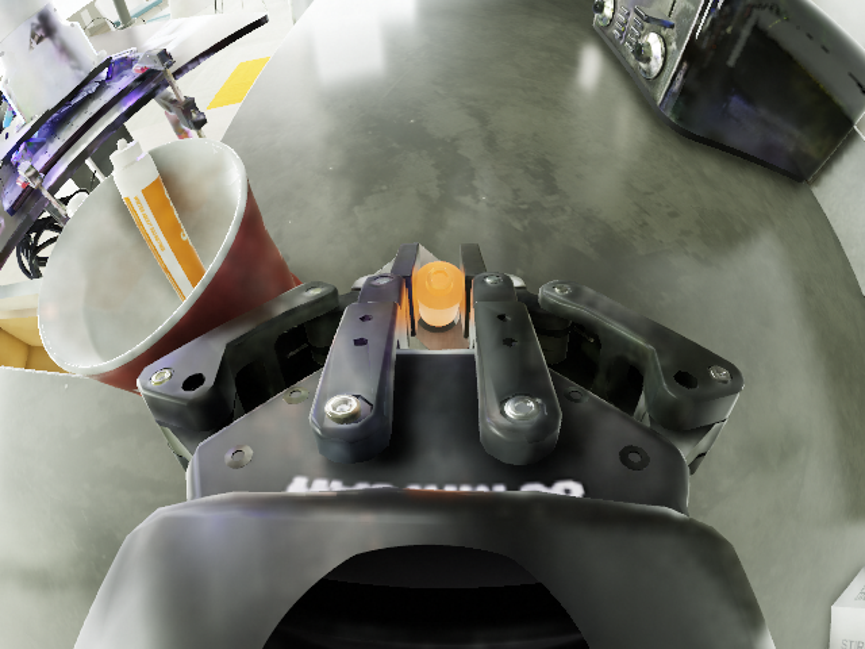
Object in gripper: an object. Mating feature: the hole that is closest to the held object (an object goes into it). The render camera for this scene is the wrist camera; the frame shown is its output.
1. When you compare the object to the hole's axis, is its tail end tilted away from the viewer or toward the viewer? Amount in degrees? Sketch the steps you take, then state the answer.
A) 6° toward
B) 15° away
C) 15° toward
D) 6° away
Leading end at (438, 308)
20 mm back along its center line: (439, 287)
If it were straight, that would be at (440, 282)
The difference has a component of 4.9 px toward the viewer
At about 2.42 px/mm, that's 4.9 / 2.42 = 2.0 mm
Its tail end leans asin(2.0 / 20) = 6° that way, so its leading end points away from the viewer
So: A
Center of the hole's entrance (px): (437, 312)
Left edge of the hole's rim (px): (415, 311)
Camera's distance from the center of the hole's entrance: 15.6 cm
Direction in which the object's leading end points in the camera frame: [-0.01, 0.32, 0.95]
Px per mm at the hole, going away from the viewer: 2.2
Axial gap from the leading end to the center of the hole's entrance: 4.8 mm
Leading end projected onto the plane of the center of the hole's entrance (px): (437, 313)
